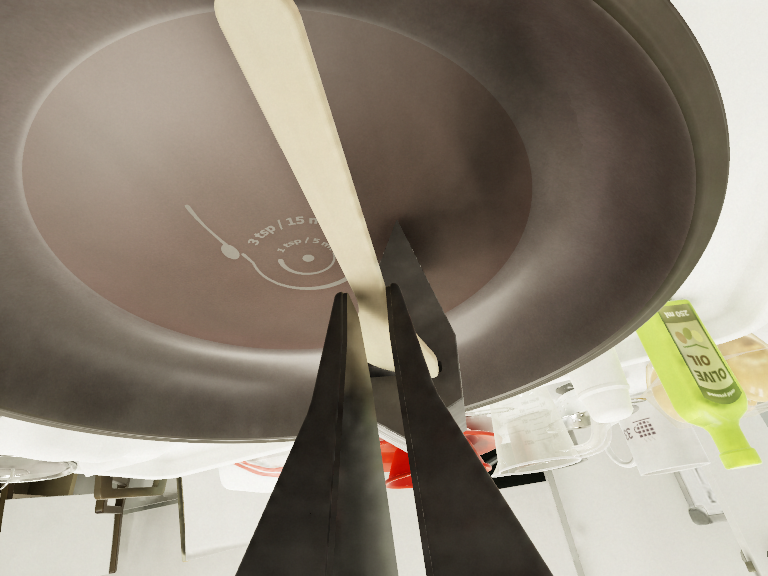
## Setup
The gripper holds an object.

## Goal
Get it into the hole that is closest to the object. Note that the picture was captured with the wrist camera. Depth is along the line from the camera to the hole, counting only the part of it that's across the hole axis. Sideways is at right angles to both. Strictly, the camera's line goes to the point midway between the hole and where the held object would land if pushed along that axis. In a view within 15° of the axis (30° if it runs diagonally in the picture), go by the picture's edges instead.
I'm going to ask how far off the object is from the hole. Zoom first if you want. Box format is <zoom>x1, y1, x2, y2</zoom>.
<zoom>250, 180, 490, 420</zoom>
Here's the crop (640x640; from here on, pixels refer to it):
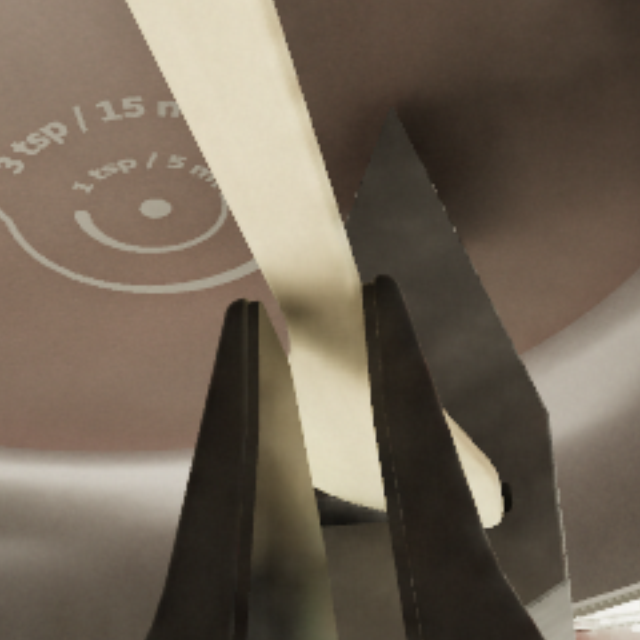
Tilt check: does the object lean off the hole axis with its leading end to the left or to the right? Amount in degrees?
1° left
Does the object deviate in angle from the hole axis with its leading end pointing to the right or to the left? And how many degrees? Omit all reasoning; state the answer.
1° left
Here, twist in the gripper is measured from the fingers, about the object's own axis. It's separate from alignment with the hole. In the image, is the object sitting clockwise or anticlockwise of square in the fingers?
clockwise
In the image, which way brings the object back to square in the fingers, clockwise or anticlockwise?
anticlockwise
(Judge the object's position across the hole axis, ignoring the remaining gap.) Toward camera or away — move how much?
2.0 mm away from the camera.
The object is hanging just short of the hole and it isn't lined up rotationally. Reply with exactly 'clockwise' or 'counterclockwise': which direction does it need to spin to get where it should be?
counterclockwise
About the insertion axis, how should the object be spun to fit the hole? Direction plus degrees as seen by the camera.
CCW 17°
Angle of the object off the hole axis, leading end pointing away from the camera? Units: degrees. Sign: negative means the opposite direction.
2
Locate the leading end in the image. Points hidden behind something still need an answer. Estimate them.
[405, 509]
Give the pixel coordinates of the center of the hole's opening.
[404, 505]
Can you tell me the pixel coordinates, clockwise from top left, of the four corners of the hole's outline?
[301, 499], [510, 482], [513, 511], [300, 528]
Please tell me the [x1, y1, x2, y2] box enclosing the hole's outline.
[300, 482, 513, 528]
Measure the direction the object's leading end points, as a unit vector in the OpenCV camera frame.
[0.16, 0.48, 0.86]
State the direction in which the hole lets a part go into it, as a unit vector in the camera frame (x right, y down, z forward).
[0.20, 0.51, 0.84]
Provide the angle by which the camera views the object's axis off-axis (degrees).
19
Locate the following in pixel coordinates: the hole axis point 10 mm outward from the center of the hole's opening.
[392, 480]
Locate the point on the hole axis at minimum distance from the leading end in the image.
[400, 496]
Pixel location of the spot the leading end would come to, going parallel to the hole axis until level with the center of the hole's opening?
[410, 517]
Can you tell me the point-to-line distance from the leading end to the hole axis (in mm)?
2.0
